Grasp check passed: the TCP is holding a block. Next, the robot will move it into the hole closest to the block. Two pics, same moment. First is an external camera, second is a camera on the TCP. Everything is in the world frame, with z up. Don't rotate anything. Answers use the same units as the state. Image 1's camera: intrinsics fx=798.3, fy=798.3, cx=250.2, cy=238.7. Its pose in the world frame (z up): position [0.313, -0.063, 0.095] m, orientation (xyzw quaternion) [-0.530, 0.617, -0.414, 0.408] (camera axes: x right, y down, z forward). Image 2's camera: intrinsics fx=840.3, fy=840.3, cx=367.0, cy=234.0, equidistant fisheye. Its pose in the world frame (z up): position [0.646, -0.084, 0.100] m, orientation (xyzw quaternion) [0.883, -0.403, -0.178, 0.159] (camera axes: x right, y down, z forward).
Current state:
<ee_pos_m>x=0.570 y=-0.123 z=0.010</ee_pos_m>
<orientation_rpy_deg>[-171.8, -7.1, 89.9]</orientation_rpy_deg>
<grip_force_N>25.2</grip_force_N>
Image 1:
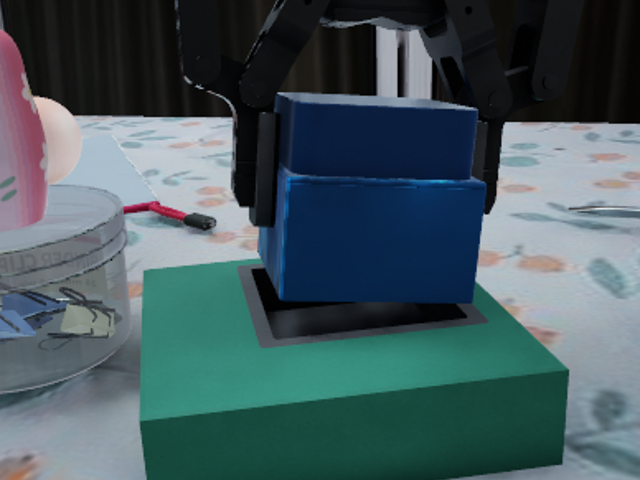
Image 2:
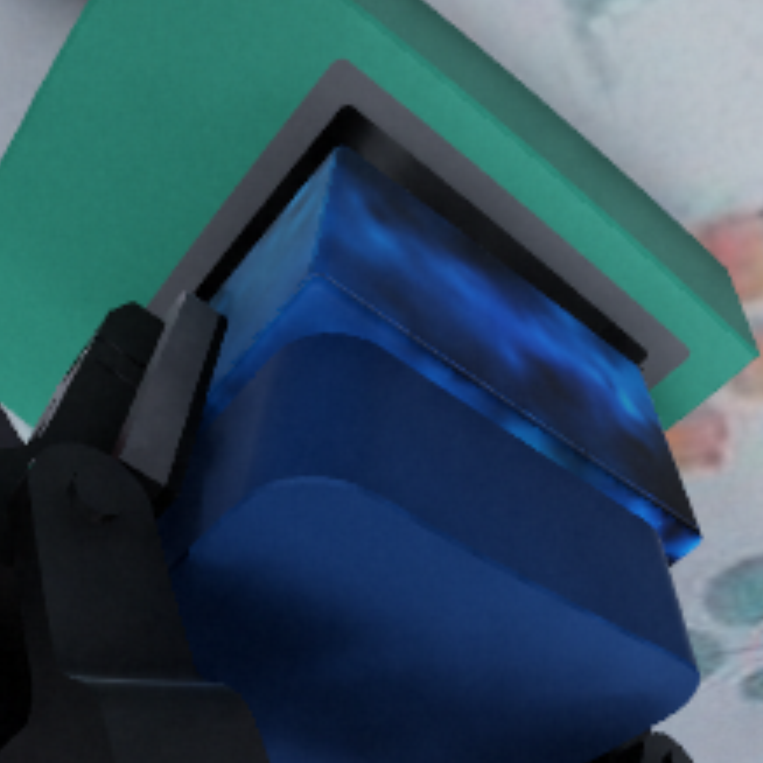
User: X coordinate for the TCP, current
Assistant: 0.570 m
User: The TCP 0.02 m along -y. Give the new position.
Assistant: x=0.570 y=-0.143 z=0.010
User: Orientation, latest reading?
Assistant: [-171.8, -7.1, 89.9]
